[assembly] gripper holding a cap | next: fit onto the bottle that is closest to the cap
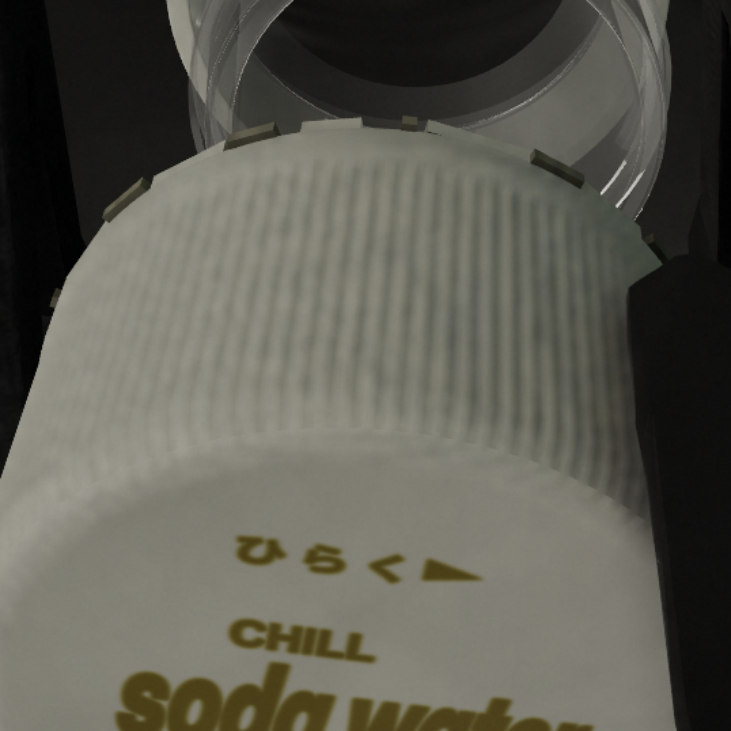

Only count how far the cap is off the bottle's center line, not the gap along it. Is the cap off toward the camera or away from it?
away
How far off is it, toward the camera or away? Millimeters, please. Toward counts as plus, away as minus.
-4 mm
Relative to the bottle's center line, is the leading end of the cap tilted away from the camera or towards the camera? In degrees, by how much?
1 degree away
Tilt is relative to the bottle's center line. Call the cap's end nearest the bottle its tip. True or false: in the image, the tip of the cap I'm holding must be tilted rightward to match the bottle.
False
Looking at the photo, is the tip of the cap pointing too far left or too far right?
It's pointing too far right.
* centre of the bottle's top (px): (441, 143)
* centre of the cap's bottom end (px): (384, 397)
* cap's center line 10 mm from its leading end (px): (372, 553)
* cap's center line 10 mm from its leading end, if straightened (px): (393, 554)
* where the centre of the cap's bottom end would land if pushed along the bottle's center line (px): (373, 211)
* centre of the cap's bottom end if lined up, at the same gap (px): (463, 325)
